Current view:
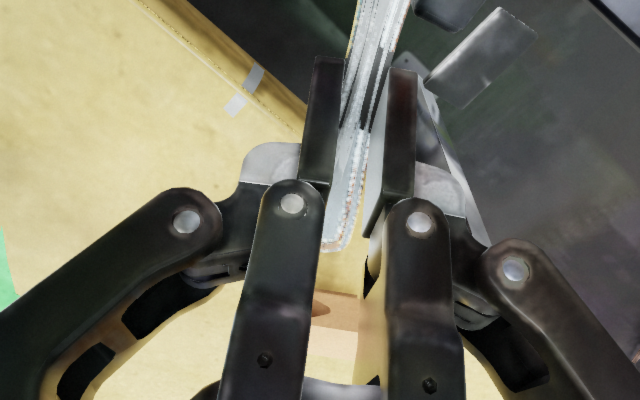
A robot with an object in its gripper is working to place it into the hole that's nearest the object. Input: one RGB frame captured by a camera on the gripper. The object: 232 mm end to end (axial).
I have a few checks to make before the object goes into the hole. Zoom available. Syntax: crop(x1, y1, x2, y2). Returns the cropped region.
crop(90, 70, 420, 400)
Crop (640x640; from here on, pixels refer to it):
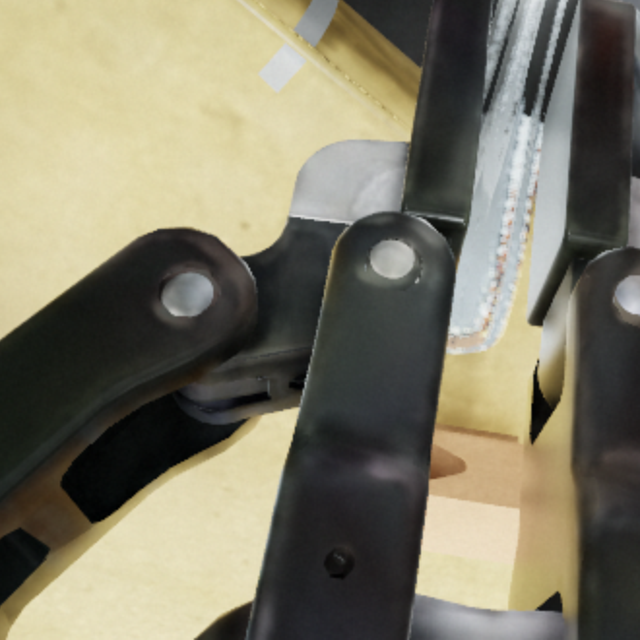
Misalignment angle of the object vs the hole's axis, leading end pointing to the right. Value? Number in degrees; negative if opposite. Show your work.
Leading end at (441, 348)
50 mm back along its center line: (491, 165)
If it were straight, that would be at (492, 164)
The difference has a component of 0.1 px to the left
At about 6.66 px/mm, that's 0.1 / 6.66 = 0.0 mm
Its back end leans asin(0.0 / 50) = 0° that way
Answer: 0
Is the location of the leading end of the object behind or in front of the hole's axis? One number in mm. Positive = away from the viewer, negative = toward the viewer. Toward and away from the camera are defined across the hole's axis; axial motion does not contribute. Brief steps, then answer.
Leading end at (441, 348), hole at (416, 459)
Gap along the axis ≈ 31.8 mm
Pushed straight in, it lands at (419, 430)
Its miss has a component of 28.4 px away from the viewer
Scale that way ≈ 4.15 px/mm
Offset = 28.4 / 4.15 = 6.8 mm
Answer: 6.8
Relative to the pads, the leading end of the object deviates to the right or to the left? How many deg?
1° left
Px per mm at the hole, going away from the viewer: 4.2
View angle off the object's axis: 35°
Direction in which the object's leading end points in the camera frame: [-0.15, 0.63, 0.76]
